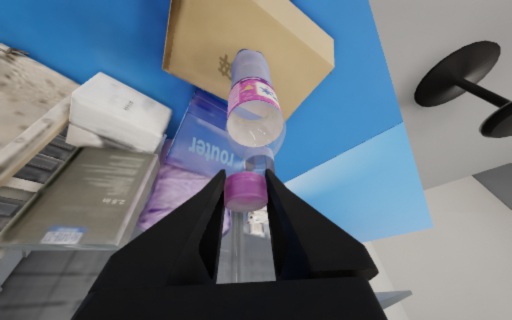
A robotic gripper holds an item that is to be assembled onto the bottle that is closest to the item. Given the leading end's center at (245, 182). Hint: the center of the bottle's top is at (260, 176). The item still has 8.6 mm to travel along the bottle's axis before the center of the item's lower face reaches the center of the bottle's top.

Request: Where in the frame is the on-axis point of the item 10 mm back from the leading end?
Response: (245, 195)
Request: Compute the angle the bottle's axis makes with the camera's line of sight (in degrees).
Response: 56
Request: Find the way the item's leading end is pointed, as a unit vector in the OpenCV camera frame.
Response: [-0.07, -0.79, 0.61]
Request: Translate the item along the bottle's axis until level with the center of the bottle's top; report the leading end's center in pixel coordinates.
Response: (245, 173)
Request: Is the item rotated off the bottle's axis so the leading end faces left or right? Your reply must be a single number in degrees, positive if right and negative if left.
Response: 0
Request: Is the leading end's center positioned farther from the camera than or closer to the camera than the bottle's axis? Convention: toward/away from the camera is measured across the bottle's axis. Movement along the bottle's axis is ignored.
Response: closer
